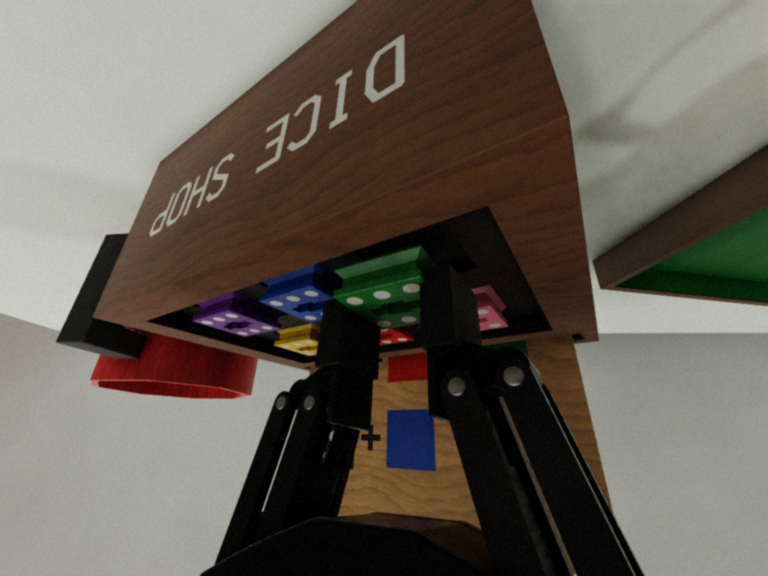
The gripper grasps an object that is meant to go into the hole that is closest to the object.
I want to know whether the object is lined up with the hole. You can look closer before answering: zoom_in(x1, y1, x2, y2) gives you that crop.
zoom_in(270, 90, 590, 410)
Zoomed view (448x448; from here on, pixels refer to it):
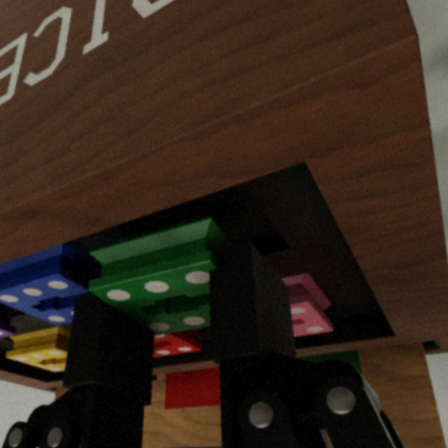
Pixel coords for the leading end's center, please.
(177, 257)
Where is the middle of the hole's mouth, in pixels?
(205, 236)
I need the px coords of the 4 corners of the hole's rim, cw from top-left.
(111, 224), (240, 180), (291, 248), (181, 275)
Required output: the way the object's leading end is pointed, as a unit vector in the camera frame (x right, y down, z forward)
[0.04, -0.87, 0.49]
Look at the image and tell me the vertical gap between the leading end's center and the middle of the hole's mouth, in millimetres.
4.8
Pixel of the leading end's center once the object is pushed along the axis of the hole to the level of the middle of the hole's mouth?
(177, 237)
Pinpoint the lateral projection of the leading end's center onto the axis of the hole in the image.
(205, 256)
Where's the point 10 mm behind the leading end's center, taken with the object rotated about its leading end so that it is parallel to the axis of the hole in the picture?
(177, 302)
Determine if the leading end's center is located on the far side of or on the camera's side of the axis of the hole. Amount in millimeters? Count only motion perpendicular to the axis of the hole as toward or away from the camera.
0.3 mm to the far side
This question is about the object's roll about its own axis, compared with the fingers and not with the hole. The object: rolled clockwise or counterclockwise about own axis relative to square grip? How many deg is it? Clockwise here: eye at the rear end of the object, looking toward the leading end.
5.3° clockwise
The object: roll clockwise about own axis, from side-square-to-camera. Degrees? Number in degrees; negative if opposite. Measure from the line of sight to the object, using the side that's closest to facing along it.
-26.7
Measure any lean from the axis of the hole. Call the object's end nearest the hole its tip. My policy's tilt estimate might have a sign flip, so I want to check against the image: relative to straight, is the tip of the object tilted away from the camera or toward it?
The tip is tilted away from the camera.
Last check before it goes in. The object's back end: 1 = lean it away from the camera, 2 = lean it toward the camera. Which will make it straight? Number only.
1
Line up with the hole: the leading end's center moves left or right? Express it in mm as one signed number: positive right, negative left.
5.9
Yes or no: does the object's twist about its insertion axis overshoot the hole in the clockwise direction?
Yes
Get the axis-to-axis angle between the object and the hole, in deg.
4.3
